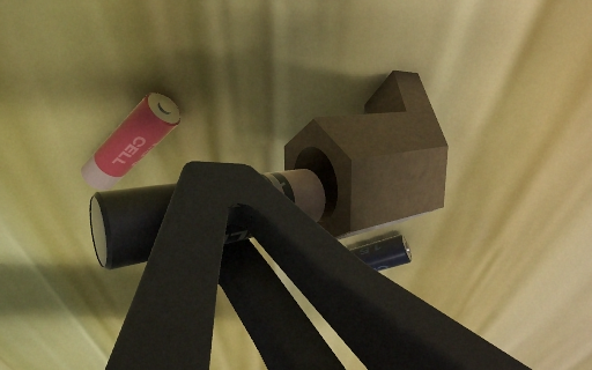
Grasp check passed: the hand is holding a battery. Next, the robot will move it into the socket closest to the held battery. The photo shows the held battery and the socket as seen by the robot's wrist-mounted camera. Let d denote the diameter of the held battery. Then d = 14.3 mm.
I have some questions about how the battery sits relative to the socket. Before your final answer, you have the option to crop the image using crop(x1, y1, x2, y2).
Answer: crop(90, 30, 390, 330)
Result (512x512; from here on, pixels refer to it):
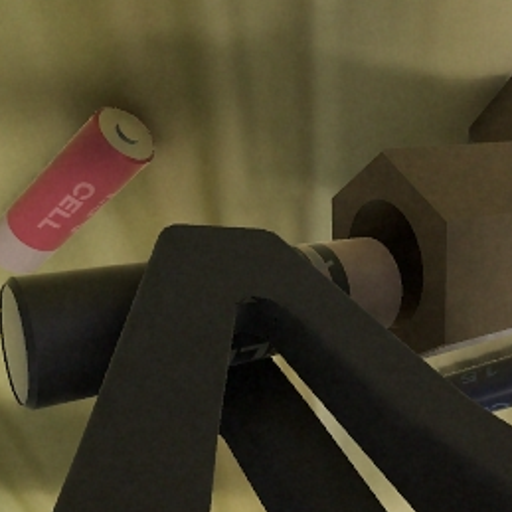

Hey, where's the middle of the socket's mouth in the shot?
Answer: (382, 264)

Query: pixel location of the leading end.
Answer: (377, 283)

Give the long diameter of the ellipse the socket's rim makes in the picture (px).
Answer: 130 px

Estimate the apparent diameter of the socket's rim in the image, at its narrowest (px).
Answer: 73 px

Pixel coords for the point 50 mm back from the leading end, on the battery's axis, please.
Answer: (17, 343)

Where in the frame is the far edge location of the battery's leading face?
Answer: (350, 287)

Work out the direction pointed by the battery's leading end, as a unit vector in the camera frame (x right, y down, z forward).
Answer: [0.79, -0.11, 0.61]

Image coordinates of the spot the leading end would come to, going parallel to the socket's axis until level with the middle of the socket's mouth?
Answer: (384, 282)

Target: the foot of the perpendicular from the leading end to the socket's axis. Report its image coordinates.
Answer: (375, 265)

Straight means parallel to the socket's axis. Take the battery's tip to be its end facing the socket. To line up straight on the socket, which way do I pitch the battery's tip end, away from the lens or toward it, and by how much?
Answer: Toward the lens, 6°

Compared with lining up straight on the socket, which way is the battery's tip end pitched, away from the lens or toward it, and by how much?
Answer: Away from the lens, 6°

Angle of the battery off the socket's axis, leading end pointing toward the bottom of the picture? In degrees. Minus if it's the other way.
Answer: 1

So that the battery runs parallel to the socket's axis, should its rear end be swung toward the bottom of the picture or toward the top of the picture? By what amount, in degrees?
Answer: Down, 1°
